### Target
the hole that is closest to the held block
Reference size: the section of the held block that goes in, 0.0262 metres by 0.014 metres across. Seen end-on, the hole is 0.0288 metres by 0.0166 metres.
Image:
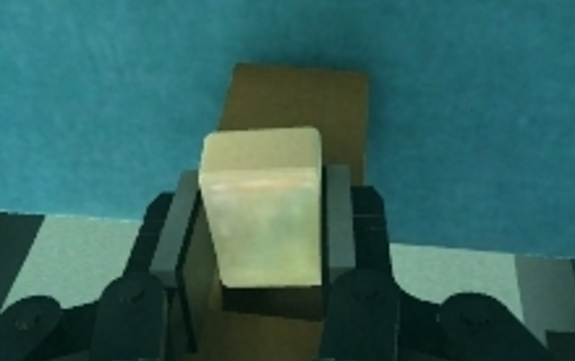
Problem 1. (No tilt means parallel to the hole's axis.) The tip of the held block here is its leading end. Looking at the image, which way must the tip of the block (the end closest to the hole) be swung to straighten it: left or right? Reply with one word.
left
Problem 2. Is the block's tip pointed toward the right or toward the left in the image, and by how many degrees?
Toward the right, 5.2°
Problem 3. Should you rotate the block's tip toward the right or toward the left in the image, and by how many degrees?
Toward the left, 5.2°
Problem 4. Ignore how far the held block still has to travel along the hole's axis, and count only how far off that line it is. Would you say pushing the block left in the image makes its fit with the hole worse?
No
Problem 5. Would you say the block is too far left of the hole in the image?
No
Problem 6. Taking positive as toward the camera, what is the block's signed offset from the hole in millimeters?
-4.6 mm
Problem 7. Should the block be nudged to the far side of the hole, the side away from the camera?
No
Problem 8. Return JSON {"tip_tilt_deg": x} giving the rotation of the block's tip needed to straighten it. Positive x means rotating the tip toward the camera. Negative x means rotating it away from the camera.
{"tip_tilt_deg": 2.4}
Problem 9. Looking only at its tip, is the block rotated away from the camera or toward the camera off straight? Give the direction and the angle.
Away from the camera, 2.4°
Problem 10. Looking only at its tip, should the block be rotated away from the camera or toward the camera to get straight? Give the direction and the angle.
Toward the camera, 2.4°
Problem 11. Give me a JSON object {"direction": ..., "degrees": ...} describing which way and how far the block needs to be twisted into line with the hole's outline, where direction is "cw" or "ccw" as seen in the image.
{"direction": "cw", "degrees": 4.3}
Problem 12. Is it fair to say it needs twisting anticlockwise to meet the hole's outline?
No
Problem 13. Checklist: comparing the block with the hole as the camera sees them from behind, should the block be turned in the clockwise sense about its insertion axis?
Yes
